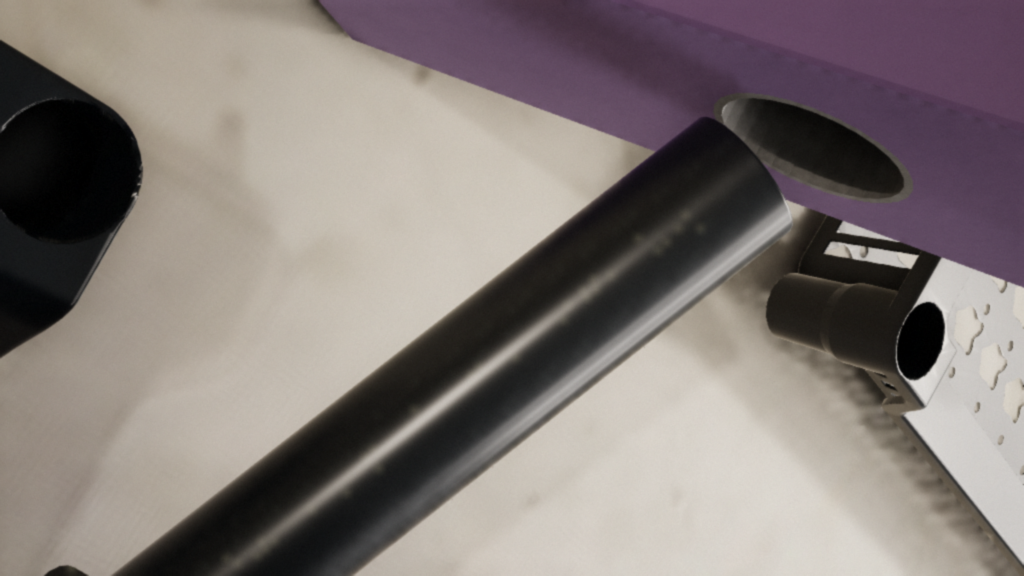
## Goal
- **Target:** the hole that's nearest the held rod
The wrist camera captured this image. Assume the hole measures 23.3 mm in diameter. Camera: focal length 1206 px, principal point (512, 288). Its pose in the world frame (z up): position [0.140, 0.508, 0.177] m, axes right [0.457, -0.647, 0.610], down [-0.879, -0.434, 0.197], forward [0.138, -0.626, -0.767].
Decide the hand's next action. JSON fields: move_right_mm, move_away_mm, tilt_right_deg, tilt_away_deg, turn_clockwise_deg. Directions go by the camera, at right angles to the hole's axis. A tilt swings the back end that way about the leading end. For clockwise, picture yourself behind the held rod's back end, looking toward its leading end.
{"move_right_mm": 5.8, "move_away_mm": 0.7, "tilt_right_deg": 25, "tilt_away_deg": 0, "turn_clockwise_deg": 0}
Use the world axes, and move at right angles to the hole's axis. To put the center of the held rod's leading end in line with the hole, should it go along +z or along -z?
+z
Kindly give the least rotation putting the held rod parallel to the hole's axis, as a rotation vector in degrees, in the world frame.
[0, 18, 17]
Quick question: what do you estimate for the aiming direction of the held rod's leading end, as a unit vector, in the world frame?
[0.91, -0.28, 0.31]
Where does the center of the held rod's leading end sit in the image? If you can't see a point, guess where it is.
(744, 174)
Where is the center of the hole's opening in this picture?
(810, 150)
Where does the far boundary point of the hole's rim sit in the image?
(795, 177)
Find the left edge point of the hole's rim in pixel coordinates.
(722, 109)
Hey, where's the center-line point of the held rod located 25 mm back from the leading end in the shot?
(581, 301)
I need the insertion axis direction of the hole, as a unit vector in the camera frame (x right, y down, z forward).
[0.46, -0.88, 0.14]
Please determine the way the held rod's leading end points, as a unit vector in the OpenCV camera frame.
[0.79, -0.61, 0.07]
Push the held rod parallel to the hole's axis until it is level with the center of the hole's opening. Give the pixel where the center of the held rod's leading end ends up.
(767, 128)
